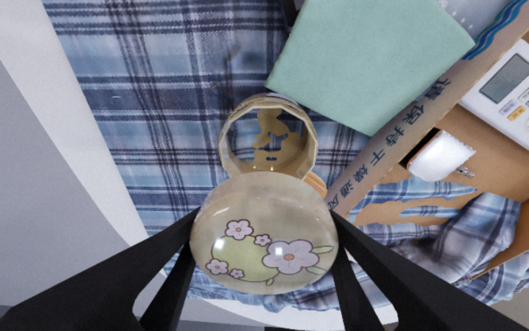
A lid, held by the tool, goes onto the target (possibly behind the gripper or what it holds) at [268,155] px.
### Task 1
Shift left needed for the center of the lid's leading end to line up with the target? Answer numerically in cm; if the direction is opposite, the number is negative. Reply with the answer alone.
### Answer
-0.15
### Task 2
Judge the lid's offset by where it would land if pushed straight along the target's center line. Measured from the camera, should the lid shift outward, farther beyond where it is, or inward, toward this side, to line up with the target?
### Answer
Inward
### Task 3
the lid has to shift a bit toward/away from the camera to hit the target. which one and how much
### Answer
toward, 27.3 mm
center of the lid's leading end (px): [264, 227]
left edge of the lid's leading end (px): [200, 225]
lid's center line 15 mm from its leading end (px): [263, 250]
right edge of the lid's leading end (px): [328, 228]
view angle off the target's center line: 26°
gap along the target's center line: 3.96 cm
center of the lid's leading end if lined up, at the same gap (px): [267, 189]
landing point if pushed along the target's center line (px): [265, 187]
